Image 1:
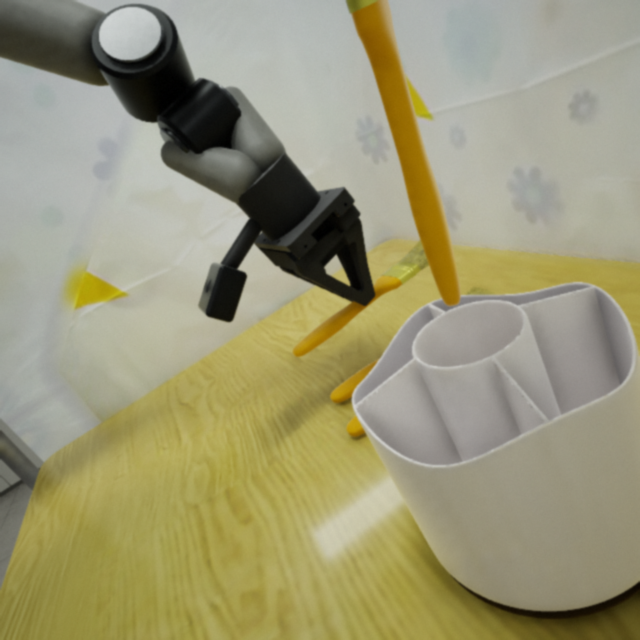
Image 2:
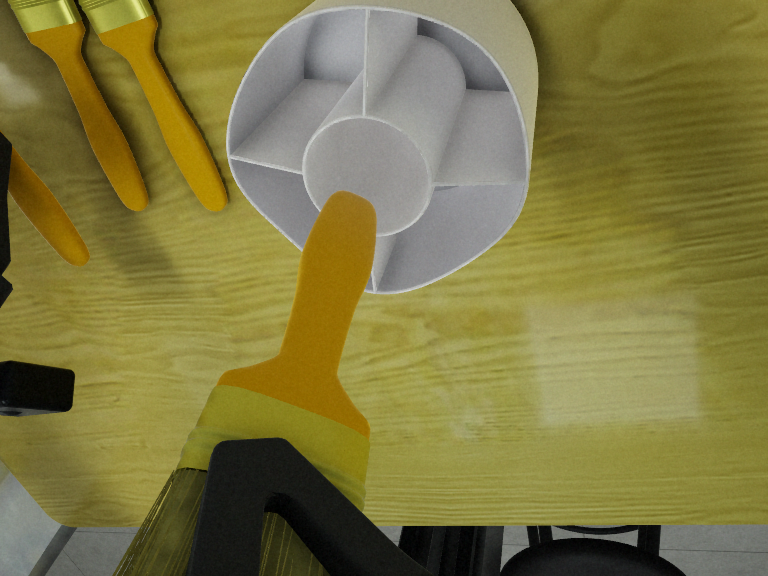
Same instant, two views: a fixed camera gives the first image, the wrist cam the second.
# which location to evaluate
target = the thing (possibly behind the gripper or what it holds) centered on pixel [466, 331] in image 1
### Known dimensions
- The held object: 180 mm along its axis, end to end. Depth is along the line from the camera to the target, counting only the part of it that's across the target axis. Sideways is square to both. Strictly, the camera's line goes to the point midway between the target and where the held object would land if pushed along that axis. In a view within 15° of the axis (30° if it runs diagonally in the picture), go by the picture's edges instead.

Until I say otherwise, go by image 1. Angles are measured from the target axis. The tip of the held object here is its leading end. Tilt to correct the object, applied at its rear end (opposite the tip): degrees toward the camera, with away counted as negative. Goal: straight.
-7°
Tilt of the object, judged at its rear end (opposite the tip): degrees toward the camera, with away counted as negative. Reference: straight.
7°
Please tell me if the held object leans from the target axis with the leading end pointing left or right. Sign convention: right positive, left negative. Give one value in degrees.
-5
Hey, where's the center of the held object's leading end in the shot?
x=453, y=301
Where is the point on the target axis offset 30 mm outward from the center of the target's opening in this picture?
x=443, y=275
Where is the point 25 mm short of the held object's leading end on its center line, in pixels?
x=440, y=252
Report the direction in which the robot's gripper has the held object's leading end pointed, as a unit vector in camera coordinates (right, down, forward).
[0.37, 0.78, 0.50]
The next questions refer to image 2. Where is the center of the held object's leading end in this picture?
x=354, y=199
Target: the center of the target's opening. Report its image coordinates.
x=365, y=179
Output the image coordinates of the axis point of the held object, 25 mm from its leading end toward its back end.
x=345, y=230
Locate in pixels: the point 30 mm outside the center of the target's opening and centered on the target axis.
x=345, y=218
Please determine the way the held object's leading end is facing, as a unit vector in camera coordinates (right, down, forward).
[0.08, -0.53, 0.84]
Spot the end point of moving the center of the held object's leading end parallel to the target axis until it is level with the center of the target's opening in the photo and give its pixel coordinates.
x=365, y=179
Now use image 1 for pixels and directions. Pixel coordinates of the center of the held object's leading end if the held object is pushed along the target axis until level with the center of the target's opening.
x=466, y=331
